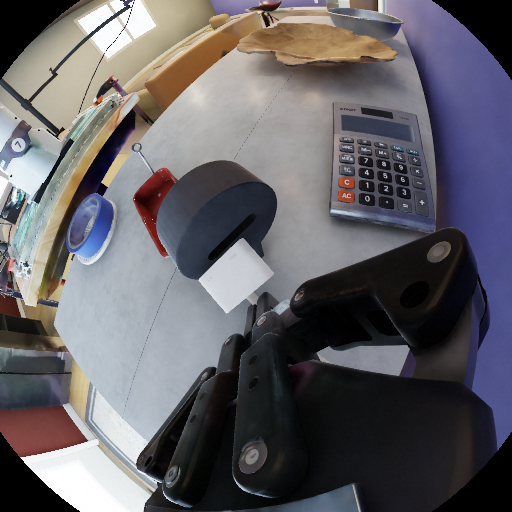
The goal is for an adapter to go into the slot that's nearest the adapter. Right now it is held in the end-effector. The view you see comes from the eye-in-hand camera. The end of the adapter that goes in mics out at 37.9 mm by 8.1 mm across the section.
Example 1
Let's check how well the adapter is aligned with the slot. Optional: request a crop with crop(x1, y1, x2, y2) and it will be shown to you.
crop(150, 200, 290, 340)
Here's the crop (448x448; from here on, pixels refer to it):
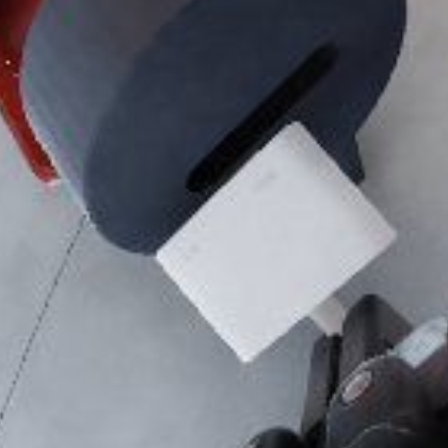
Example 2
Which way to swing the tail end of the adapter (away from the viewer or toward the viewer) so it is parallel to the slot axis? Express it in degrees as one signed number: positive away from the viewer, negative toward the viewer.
-19
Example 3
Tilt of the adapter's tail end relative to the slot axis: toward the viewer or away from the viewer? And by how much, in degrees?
19 degrees away
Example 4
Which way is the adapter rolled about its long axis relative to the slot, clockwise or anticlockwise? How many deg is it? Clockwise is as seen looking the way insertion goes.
14 degrees anticlockwise
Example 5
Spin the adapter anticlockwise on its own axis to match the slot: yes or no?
No
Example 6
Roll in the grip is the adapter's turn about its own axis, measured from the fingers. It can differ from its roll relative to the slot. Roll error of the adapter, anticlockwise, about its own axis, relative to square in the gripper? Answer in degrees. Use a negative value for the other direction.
6
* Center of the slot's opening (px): (263, 118)
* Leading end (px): (223, 192)
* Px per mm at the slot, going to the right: 5.4
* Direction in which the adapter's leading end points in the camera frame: [-0.66, -0.75, 0.07]
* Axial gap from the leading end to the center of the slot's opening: 6.4 mm
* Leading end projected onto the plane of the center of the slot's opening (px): (203, 168)
